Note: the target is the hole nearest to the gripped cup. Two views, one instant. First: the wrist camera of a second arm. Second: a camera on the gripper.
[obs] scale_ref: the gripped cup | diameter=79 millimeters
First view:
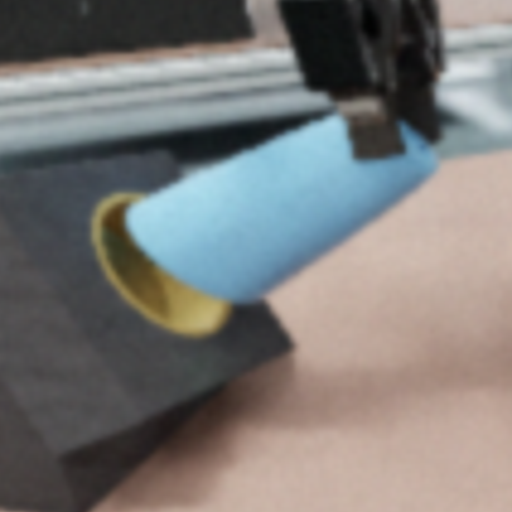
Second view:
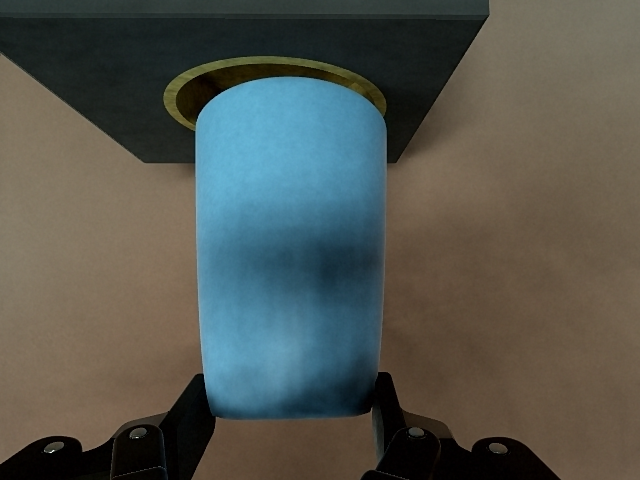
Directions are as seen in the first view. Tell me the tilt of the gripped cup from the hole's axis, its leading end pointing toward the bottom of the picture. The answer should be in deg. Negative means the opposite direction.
13.1
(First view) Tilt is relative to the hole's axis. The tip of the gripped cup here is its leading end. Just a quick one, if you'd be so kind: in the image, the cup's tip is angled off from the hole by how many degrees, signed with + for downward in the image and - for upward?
+13.1°
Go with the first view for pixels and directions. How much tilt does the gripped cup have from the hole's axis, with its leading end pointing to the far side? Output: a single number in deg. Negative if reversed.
-1.3
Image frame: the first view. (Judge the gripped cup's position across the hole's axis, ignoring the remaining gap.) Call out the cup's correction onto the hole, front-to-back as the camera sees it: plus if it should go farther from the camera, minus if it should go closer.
-6.3 mm
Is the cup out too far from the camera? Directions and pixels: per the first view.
Yes
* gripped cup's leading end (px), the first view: (199, 253)
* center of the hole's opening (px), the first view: (165, 264)
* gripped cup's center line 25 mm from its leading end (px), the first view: (248, 225)
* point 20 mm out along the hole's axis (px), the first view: (211, 247)
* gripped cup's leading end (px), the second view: (292, 139)
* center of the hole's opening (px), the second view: (277, 113)
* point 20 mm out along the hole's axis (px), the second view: (277, 158)
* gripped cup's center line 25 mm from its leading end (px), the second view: (292, 192)
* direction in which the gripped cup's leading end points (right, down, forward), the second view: [-0.02, -0.94, 0.34]
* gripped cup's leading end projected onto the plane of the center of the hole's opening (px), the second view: (292, 113)
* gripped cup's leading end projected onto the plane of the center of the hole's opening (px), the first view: (173, 262)
